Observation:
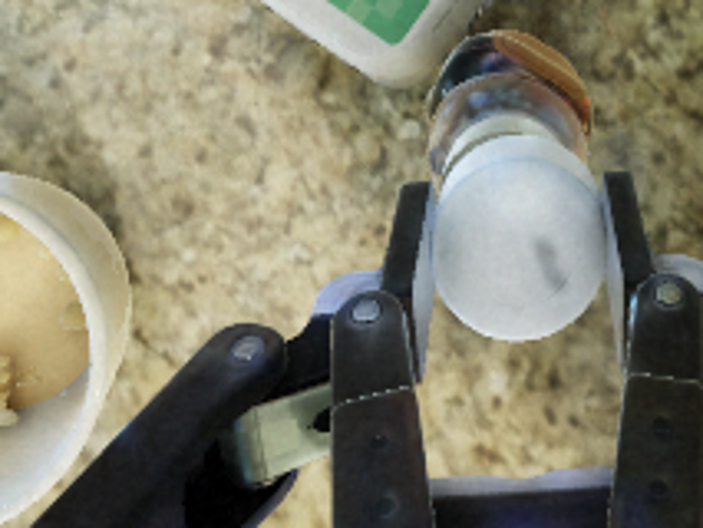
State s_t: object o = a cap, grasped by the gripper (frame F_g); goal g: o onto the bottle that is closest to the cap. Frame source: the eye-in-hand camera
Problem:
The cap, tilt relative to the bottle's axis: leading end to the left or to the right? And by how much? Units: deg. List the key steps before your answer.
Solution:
Leading end at (520, 220)
10 mm back along its center line: (519, 234)
If it were straight, that would be at (520, 238)
The difference has a component of 0.8 px to the left
At about 4.36 px/mm, that's 0.8 / 4.36 = 0.2 mm
Its rear end leans asin(0.2 / 10) = 1° that way, so its leading end points to the right
Answer: 1° right
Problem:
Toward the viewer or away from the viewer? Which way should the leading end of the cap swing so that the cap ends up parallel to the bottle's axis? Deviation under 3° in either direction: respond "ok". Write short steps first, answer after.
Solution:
Leading end at (520, 220)
10 mm back along its center line: (519, 234)
If it were straight, that would be at (520, 238)
The difference has a component of 3.3 px toward the viewer
At about 4.39 px/mm, that's 3.3 / 4.39 = 0.8 mm
Its rear end leans asin(0.8 / 10) = 5° that way, so its leading end points away from the viewer
Answer: toward
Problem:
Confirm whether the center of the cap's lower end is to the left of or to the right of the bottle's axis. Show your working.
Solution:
Leading end at (520, 220), bottle at (504, 199)
Gap along the axis ≈ 14.6 mm
Pushed straight on, it lands at (520, 198)
Its miss has a component of 15.6 px to the right
Scale that way ≈ 3.82 px/mm
Offset = 15.6 / 3.82 = 4.1 mm
Answer: right
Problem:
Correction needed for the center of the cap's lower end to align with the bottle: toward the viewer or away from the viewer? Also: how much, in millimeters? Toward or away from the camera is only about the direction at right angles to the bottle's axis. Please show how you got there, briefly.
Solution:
Leading end at (520, 220), bottle at (504, 199)
Gap along the axis ≈ 14.6 mm
Pushed straight on, it lands at (520, 198)
Its miss has a component of 0.9 px toward the viewer
Scale that way ≈ 3.83 px/mm
Offset = 0.9 / 3.83 = 0.2 mm
Answer: 0.2 mm away
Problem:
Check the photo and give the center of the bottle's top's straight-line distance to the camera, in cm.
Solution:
20.9 cm
